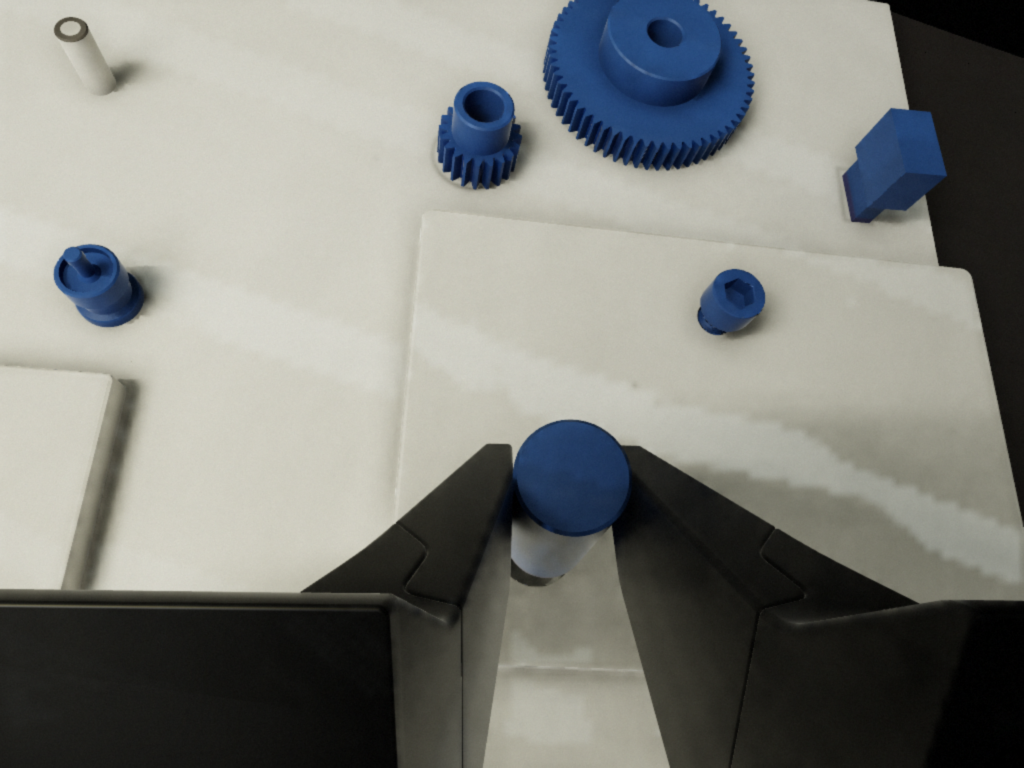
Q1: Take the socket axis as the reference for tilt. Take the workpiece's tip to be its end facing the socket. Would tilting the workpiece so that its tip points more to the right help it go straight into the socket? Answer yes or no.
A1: no
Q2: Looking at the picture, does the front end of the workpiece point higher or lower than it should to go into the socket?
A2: lower
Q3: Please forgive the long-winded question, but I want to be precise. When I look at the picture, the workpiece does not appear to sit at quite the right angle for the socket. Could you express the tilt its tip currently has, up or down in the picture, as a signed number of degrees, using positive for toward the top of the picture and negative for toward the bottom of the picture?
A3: -2°
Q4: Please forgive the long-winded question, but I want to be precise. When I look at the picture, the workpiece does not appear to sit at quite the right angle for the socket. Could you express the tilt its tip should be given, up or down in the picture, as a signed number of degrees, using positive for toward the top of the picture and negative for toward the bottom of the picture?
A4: +2°
